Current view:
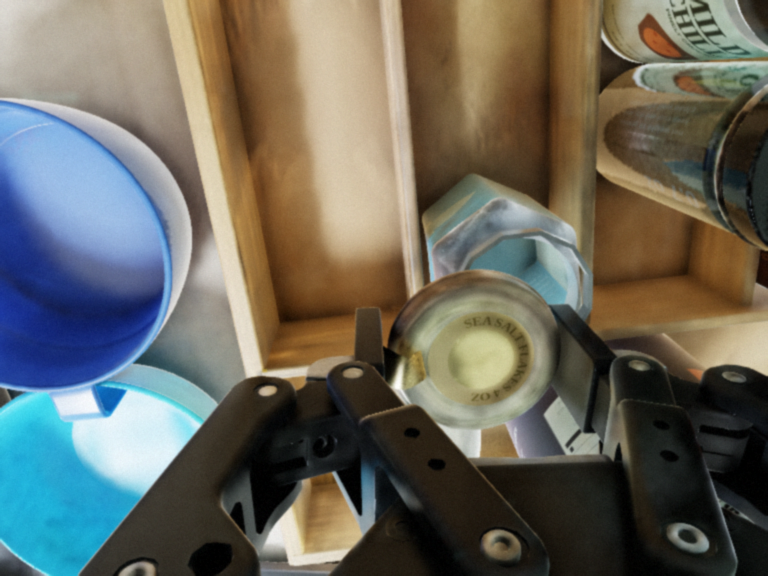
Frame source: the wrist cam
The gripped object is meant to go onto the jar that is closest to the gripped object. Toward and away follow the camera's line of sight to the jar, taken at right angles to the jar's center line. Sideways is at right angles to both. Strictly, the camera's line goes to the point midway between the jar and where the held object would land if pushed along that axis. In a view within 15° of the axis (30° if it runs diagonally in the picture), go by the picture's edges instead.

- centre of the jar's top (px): (523, 300)
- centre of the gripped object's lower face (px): (472, 349)
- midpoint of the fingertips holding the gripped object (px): (458, 330)
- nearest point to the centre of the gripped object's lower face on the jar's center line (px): (534, 315)
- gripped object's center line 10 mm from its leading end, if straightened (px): (479, 365)
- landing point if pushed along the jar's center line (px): (464, 331)
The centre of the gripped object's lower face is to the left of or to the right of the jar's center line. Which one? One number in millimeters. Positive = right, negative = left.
-20.4
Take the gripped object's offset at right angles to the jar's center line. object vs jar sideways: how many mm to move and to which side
20.4 mm, right
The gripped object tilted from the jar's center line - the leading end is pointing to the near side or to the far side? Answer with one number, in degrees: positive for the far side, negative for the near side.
-1
